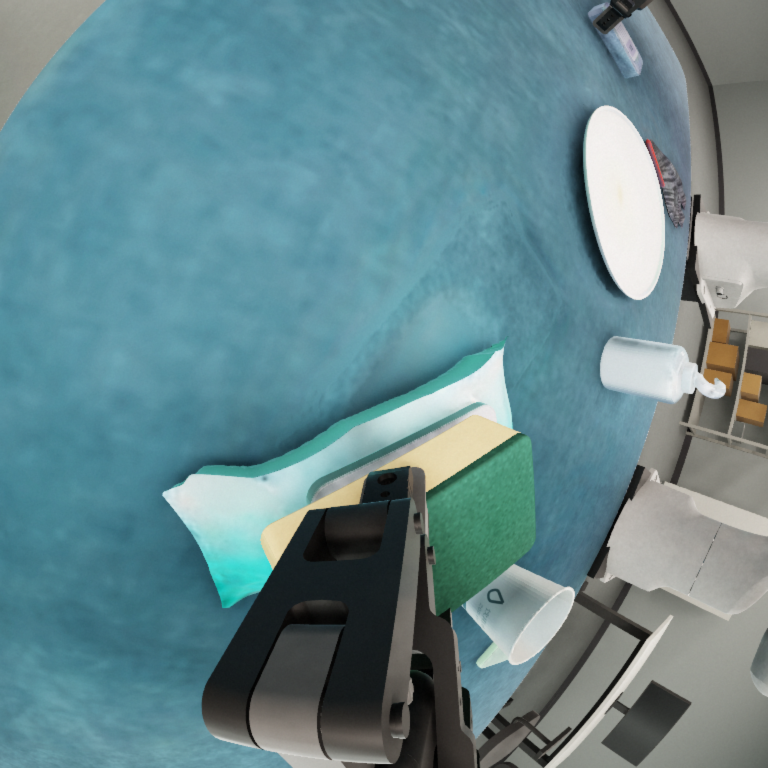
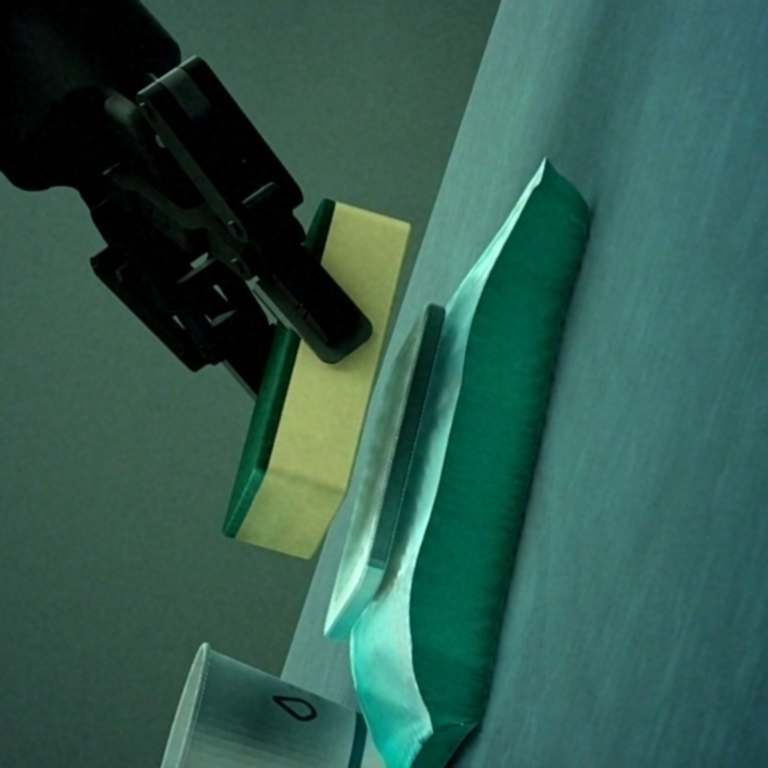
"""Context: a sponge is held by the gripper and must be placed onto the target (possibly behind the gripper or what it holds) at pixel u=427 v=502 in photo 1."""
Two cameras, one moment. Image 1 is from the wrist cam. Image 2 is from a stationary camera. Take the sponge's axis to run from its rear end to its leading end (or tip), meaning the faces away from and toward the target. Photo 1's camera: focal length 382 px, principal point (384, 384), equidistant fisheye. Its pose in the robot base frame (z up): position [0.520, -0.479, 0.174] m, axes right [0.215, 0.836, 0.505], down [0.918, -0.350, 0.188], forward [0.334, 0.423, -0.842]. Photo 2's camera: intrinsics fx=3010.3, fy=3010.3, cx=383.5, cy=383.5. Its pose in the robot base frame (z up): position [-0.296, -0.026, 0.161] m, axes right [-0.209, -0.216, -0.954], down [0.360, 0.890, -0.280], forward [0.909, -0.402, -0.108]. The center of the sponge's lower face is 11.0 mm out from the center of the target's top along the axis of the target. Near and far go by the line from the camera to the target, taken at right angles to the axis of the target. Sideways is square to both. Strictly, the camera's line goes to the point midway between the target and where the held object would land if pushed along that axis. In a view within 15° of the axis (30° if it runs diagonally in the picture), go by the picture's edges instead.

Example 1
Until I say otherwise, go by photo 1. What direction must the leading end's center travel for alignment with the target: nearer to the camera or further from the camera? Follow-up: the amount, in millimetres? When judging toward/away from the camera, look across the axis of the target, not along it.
Further, 16.5 mm
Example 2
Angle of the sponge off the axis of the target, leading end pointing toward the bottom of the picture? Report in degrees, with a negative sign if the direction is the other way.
0
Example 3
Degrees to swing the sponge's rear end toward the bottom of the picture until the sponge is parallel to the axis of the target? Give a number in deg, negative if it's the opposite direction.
0
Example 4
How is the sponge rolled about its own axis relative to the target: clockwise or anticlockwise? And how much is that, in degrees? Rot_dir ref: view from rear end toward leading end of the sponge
Anticlockwise, 2°
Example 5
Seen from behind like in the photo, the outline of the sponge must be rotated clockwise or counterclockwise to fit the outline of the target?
clockwise
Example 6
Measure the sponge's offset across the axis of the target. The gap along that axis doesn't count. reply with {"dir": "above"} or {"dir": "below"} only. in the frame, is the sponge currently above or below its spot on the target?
{"dir": "below"}
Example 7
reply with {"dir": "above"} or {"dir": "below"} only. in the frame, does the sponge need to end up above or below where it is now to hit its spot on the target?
{"dir": "above"}
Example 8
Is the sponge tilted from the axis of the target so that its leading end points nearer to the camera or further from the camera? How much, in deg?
0°
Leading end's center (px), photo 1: (396, 527)
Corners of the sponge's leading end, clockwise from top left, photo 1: (252, 530), (478, 410), (492, 518), (315, 630)
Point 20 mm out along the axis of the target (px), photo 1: (453, 521)
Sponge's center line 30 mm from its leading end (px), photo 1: (439, 564)
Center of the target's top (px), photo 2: (374, 469)
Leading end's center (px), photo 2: (361, 392)
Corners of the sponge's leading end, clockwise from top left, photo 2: (416, 216), (347, 498), (308, 566), (375, 297)
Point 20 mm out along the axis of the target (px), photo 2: (317, 453)
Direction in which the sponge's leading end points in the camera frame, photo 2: [0.95, 0.28, 0.11]
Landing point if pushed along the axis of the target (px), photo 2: (393, 401)
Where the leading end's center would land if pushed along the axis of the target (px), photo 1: (383, 515)
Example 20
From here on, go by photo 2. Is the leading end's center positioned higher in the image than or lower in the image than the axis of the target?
Higher
